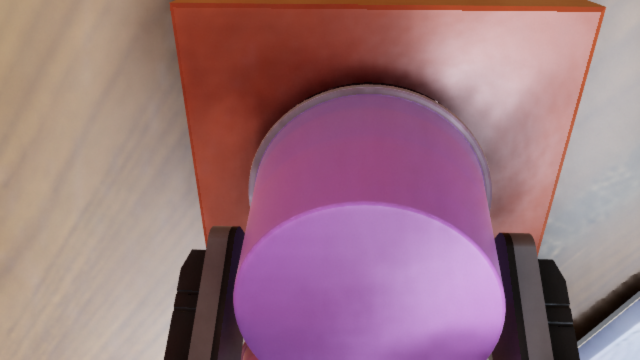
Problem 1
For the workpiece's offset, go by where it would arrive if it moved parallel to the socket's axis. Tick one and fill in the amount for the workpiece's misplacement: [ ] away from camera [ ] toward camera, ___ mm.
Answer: Toward camera, 4.3 mm
